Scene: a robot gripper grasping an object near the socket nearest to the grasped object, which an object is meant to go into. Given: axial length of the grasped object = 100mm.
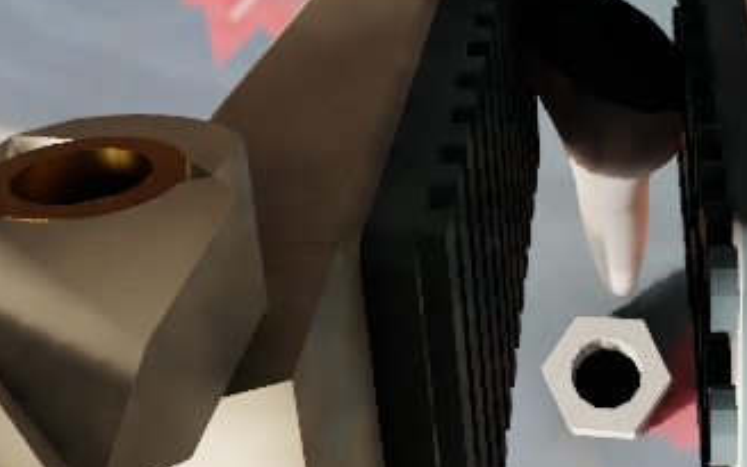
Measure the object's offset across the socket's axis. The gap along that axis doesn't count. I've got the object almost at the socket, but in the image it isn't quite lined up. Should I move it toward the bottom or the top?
bottom
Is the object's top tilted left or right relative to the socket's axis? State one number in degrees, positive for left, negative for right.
0
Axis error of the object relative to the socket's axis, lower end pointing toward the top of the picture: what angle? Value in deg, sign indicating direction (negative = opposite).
0
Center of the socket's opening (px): [606, 373]
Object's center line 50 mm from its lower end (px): [614, 204]
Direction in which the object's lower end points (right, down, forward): [0.02, 0.09, 1.00]
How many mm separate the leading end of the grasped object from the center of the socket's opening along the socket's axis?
Unclear when looking along the axis: about 9 to 30 mm. A look from the side would settle it.
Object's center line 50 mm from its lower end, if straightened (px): [619, 202]
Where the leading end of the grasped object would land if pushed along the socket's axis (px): [621, 299]
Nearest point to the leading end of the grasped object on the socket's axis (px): [604, 361]
